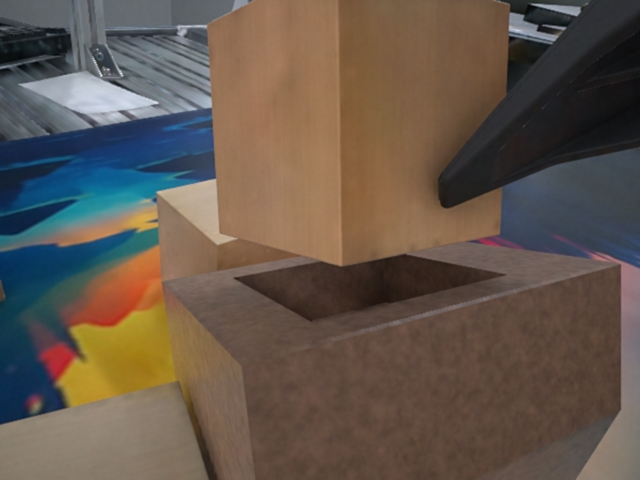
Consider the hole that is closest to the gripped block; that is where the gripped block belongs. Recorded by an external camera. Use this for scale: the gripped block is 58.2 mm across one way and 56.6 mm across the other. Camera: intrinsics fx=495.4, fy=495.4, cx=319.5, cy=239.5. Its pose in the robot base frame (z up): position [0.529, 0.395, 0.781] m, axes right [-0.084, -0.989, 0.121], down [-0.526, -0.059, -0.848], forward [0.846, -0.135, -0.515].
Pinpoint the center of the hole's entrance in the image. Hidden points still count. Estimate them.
(356, 276)
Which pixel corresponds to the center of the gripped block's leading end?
(353, 234)
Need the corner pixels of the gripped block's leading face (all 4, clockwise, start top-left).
(218, 233), (360, 215), (500, 235), (341, 267)
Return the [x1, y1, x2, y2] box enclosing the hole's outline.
[232, 249, 508, 322]
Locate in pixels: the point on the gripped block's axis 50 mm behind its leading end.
(351, 51)
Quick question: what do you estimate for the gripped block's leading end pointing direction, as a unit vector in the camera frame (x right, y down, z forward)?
[0.02, 0.98, 0.18]
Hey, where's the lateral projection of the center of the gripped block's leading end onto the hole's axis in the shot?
(353, 234)
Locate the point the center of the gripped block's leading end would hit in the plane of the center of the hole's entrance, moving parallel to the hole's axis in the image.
(356, 276)
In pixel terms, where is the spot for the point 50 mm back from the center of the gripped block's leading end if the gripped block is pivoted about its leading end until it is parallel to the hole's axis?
(338, 53)
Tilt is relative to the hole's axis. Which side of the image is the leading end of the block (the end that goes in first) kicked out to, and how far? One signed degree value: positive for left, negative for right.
4°
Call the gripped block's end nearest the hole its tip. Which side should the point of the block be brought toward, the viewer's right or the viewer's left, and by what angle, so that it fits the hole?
The viewer's right, 4°
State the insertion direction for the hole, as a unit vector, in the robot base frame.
[-0.40, -0.17, -0.90]
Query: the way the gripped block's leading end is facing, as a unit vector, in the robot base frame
[-0.37, -0.10, -0.92]
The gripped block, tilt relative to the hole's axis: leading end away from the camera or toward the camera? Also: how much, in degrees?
away, 1 degree
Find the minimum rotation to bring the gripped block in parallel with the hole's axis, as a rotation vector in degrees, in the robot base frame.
[-4, 2, 1]
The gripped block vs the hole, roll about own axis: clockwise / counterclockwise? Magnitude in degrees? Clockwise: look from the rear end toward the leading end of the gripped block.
counterclockwise, 10 degrees
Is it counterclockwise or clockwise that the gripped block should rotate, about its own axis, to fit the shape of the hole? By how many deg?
clockwise, 10 degrees
